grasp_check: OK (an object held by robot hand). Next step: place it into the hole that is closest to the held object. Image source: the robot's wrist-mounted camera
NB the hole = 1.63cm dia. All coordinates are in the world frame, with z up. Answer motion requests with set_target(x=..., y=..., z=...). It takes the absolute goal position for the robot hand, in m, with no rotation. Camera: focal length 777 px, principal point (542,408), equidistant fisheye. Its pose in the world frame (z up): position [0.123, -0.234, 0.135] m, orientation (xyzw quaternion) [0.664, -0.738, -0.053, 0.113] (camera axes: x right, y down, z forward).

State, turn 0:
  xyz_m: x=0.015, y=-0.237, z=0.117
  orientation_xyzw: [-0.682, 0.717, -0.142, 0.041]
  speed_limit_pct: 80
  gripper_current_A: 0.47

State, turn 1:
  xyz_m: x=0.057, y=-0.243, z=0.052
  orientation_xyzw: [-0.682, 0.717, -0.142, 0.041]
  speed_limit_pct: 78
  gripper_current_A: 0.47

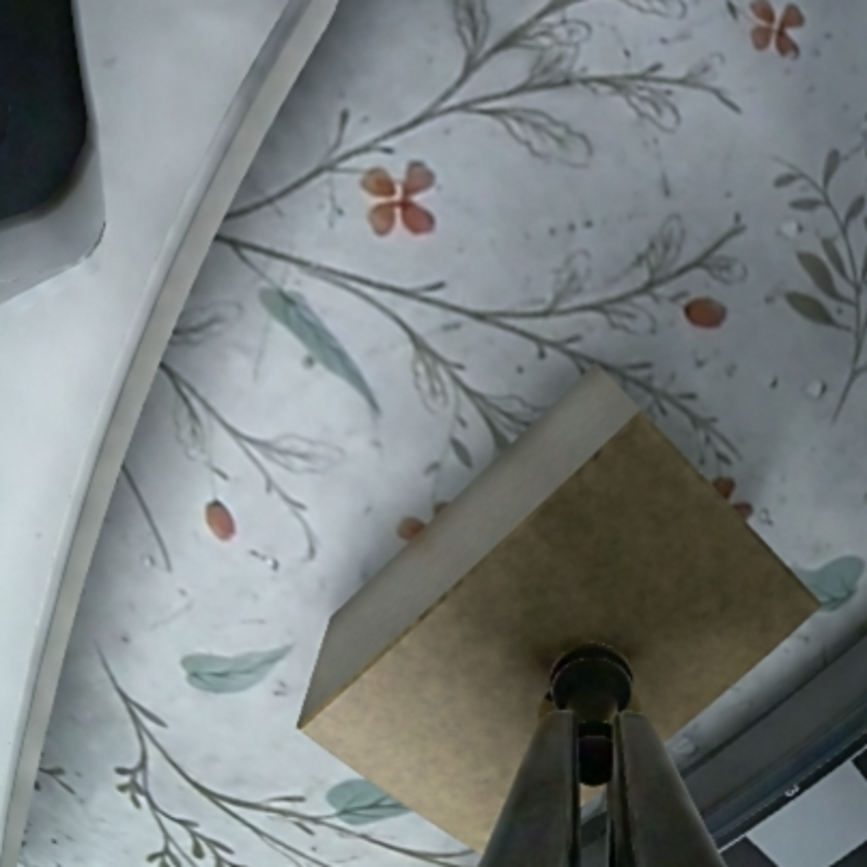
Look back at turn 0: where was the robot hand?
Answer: x=0.015, y=-0.237, z=0.117

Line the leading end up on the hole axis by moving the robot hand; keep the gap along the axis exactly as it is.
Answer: set_target(x=0.049, y=-0.242, z=0.052)
